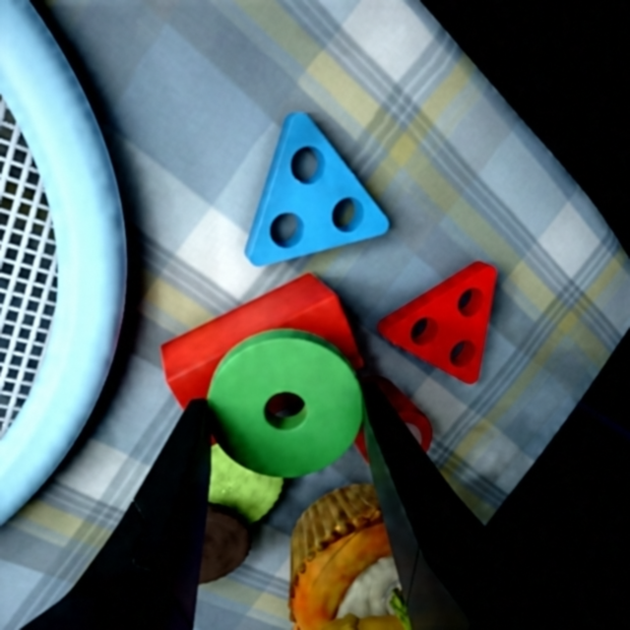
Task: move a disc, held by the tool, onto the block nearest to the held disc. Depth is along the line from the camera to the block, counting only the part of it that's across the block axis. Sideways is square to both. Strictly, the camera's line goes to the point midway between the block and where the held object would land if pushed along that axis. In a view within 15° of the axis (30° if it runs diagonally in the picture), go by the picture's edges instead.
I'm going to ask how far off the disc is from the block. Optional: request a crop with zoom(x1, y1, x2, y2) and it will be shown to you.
zoom(90, 190, 430, 530)
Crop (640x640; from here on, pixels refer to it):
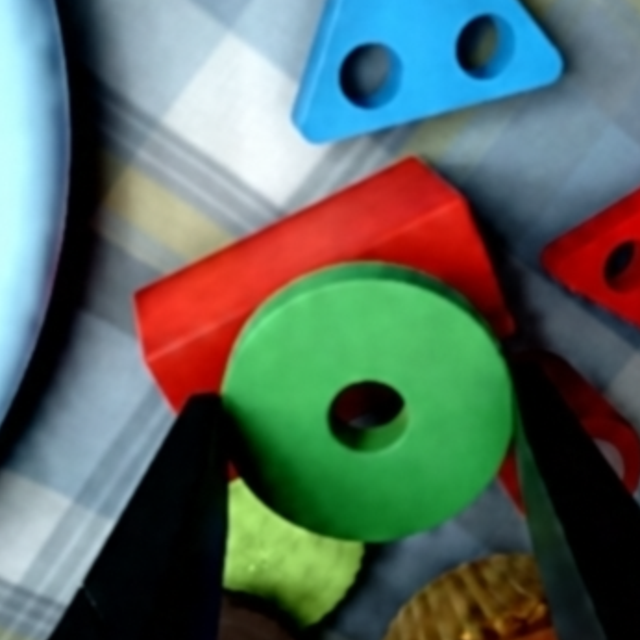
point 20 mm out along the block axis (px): (372, 401)
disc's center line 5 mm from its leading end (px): (368, 408)
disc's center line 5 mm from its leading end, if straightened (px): (377, 408)
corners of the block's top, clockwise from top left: (139, 358), (465, 194), (520, 334), (219, 493)

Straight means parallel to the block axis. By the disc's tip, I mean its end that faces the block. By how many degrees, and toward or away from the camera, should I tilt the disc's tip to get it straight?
7.9 degrees, toward the camera.

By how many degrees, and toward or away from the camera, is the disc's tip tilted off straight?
7.9 degrees, away from the camera.
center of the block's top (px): (341, 345)

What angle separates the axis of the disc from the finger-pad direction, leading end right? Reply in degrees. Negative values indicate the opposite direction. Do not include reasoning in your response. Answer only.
0.1
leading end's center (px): (368, 393)
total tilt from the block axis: 15.2°
